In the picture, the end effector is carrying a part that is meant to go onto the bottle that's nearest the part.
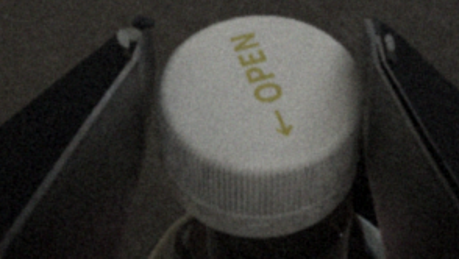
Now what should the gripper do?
Move the part 3 mm right and 2 mm to the far side. Then slide it straight on.
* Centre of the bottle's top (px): (279, 196)
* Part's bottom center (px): (260, 150)
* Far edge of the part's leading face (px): (263, 77)
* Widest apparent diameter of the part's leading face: 195 px
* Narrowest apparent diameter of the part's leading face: 161 px
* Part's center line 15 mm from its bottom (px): (260, 83)
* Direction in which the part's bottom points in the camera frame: [-0.02, 0.80, 0.60]
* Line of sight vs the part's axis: 37.7°
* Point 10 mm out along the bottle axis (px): (281, 158)
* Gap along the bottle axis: 15 mm
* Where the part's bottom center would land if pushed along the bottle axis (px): (259, 207)
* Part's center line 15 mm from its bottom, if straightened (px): (261, 83)
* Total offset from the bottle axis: 4 mm
